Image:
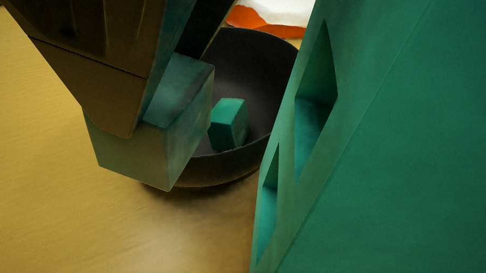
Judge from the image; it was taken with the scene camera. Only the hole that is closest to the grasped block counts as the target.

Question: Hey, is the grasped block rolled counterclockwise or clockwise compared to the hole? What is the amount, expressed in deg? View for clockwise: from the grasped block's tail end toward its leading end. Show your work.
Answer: Across its leading end, its midline runs from (170, 165) to (216, 97)
Matched to the hole, that would run from (170, 166) to (216, 96)
So it's rolled about 1° counterclockwise
Answer: counterclockwise, 1 degree
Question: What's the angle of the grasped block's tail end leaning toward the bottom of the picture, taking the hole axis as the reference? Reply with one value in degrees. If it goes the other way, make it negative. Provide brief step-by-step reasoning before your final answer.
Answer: Leading end at (196, 127)
10 mm back along its center line: (170, 118)
If it were straight, that would be at (168, 121)
The difference has a component of 2.7 px toward the top of the picture
At about 2.79 px/mm, that's 2.7 / 2.79 = 1.0 mm
Its tail end leans asin(1.0 / 10) = 6° that way, so its leading end points toward the bottom of the picture
Answer: -6
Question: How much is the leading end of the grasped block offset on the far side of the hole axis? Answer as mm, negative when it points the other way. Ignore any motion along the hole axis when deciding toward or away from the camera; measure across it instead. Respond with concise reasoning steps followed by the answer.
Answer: Leading end at (196, 127), hole at (310, 97)
Gap along the axis ≈ 35.4 mm
Pushed straight in, it lands at (292, 146)
Its miss has a component of 7.5 px to the far side
Scale that way ≈ 0.59 px/mm
Offset = 7.5 / 0.59 = 12.7 mm
Answer: 12.7
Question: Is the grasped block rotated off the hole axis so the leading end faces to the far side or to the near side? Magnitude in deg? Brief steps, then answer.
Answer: Leading end at (196, 127)
10 mm back along its center line: (170, 118)
If it were straight, that would be at (168, 121)
The difference has a component of 1.0 px to the far side
At about 0.53 px/mm, that's 1.0 / 0.53 = 1.9 mm
Its tail end leans asin(1.9 / 10) = 11° that way, so its leading end points to the near side
Answer: near side, 11 degrees
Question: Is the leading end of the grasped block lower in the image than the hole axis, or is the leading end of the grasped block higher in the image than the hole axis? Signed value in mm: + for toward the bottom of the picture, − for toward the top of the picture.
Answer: 17.9
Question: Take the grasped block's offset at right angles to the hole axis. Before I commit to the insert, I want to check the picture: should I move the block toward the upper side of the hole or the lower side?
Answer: Move it toward the upper side in the picture.
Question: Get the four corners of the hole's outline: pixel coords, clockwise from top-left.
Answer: (326, 11), (338, 95), (293, 189), (294, 98)
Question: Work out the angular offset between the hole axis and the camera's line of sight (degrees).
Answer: 78 degrees
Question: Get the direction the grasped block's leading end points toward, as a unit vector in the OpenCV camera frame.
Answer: [0.95, 0.30, -0.10]
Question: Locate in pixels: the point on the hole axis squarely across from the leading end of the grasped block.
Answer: (203, 74)
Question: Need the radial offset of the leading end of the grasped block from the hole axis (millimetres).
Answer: 22.1 mm
